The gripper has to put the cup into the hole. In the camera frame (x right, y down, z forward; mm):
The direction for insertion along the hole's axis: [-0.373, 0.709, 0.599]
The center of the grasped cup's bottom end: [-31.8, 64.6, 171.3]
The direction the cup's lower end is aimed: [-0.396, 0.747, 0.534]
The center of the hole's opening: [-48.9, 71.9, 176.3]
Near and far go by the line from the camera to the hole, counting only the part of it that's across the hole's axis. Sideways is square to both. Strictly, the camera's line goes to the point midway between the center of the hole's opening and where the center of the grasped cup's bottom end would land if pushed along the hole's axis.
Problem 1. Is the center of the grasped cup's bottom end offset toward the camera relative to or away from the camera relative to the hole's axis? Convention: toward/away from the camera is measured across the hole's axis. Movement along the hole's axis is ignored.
Away

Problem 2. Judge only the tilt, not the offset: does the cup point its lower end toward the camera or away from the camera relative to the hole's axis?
Toward

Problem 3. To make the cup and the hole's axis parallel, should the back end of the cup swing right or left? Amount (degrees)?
0°

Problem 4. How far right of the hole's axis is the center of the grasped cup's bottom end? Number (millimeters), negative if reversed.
12.0
